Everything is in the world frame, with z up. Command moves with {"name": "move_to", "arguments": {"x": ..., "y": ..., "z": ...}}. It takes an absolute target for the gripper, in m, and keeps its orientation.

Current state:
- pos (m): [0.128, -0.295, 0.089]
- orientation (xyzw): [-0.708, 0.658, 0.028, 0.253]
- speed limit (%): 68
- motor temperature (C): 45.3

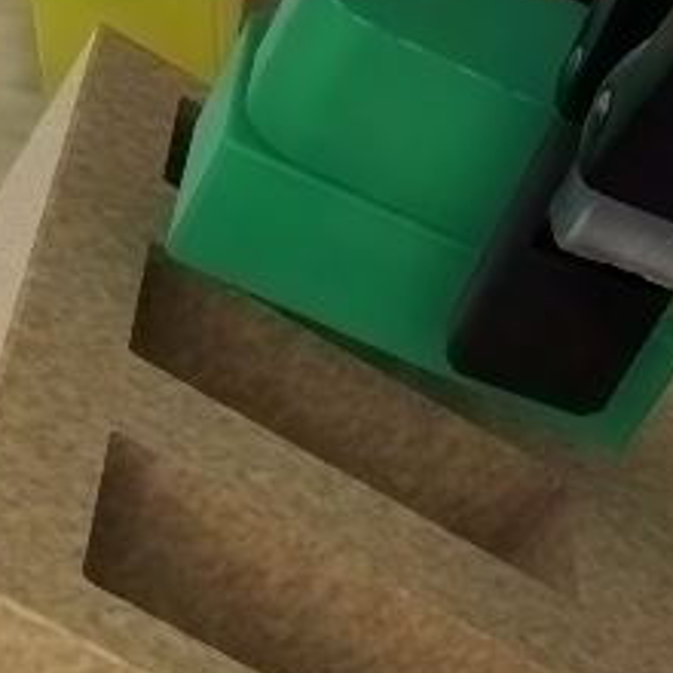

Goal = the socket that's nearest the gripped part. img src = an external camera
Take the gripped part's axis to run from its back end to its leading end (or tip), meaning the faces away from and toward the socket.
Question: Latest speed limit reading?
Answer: 68%

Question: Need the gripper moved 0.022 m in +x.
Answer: {"name": "move_to", "arguments": {"x": 0.150, "y": -0.295, "z": 0.089}}
